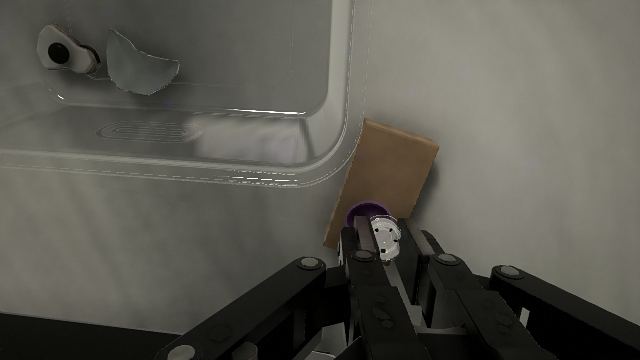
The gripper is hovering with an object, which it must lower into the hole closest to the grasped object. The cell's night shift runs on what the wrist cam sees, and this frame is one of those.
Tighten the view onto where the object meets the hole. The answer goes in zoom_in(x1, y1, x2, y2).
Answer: zoom_in(310, 170, 450, 310)
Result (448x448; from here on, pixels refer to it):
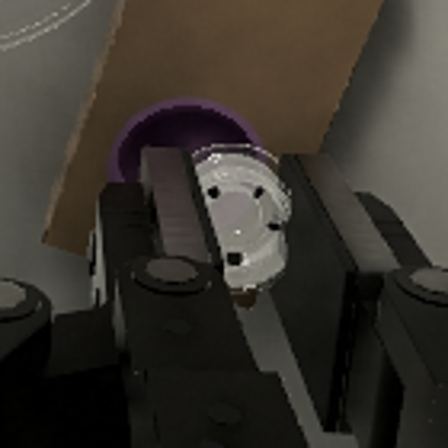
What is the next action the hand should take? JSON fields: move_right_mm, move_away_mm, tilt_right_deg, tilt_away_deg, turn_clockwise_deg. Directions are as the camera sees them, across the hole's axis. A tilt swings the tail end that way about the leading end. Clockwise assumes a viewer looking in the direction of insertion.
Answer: {"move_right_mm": -5.8, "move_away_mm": -5.0, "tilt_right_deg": -1, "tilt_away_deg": 6, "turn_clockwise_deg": 0}
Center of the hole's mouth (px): (187, 172)
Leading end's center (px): (230, 203)
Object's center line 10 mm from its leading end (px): (236, 228)
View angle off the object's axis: 20°
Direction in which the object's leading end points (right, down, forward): [0.09, -0.19, 0.98]
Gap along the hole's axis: 1.8 mm
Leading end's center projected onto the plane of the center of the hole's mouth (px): (229, 198)
